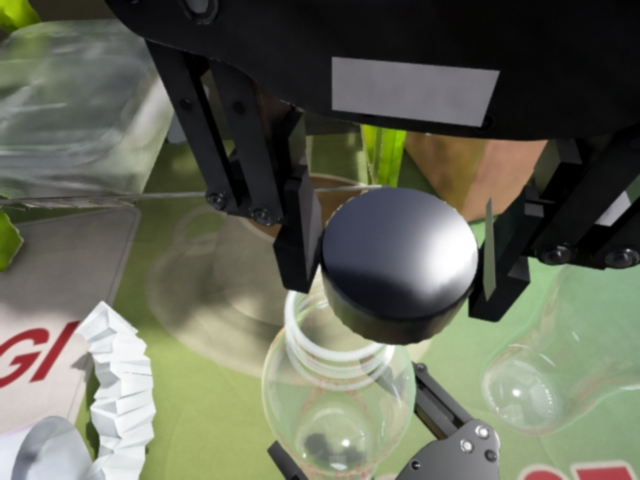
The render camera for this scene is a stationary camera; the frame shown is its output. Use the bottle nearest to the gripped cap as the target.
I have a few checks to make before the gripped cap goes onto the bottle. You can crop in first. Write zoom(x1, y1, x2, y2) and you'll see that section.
zoom(240, 90, 590, 440)
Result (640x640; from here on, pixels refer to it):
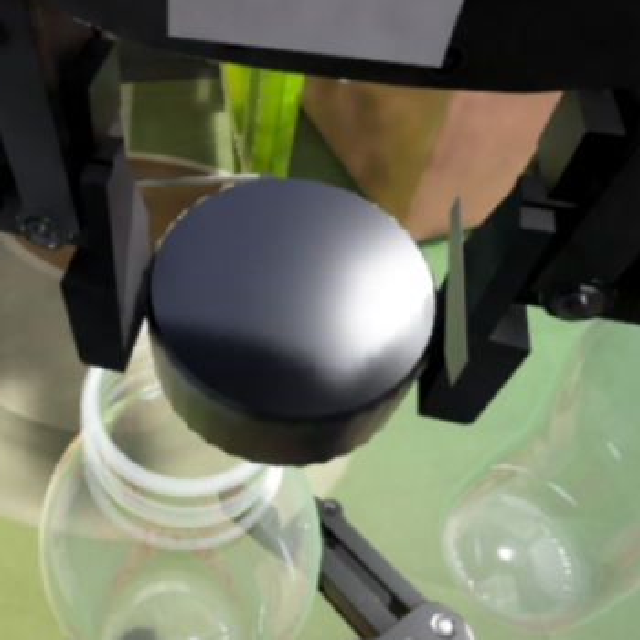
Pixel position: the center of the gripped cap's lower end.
(276, 342)
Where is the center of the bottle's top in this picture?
(184, 391)
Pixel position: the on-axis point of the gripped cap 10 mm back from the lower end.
(283, 311)
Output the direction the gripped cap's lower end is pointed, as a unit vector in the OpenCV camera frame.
[0.07, 0.54, 0.84]
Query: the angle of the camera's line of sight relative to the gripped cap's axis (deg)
28
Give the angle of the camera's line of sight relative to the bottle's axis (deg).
30
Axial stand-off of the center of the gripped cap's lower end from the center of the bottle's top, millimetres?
5.3 mm
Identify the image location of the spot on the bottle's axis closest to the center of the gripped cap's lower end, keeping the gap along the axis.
(184, 373)
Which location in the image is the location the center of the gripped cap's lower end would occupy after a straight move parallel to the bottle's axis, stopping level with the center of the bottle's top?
(273, 360)
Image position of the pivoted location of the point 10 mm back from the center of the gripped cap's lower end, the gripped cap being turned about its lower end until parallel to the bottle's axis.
(284, 304)
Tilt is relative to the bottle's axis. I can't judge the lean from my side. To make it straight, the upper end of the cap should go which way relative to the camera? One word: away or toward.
away
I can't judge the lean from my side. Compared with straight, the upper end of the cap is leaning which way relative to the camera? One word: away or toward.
toward
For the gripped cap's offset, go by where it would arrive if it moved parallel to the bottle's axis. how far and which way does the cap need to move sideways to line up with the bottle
13.7 mm left
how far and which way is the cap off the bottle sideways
13.7 mm right
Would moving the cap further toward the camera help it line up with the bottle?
Yes
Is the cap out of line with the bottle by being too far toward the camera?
No
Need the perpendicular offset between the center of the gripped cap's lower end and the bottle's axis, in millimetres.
16.0
